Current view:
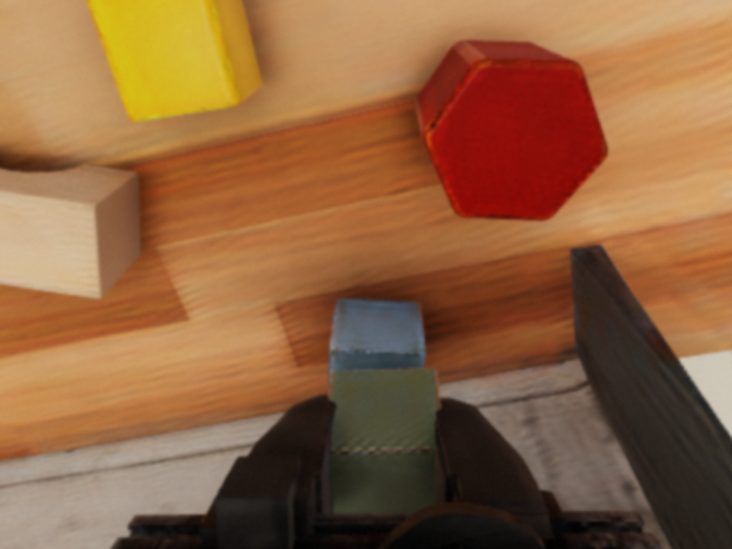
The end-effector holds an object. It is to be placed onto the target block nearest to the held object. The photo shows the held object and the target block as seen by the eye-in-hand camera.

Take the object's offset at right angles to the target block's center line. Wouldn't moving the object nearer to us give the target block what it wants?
No
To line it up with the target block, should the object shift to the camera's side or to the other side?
the other side
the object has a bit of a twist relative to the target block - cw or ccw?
ccw
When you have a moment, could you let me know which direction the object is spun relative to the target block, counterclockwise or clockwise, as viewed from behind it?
Counterclockwise
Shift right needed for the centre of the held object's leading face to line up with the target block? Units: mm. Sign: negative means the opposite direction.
-4
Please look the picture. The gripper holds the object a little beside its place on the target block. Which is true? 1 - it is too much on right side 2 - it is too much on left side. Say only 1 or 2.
1
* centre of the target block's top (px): (374, 389)
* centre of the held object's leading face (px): (386, 407)
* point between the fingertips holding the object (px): (384, 438)
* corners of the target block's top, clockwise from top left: (328, 348), (426, 354), (417, 427), (326, 422)
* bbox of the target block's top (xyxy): [326, 348, 426, 427]
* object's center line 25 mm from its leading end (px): (385, 478)
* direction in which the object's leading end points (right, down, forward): [0.02, -0.43, 0.90]
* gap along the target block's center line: 10 mm
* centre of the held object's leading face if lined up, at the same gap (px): (374, 412)
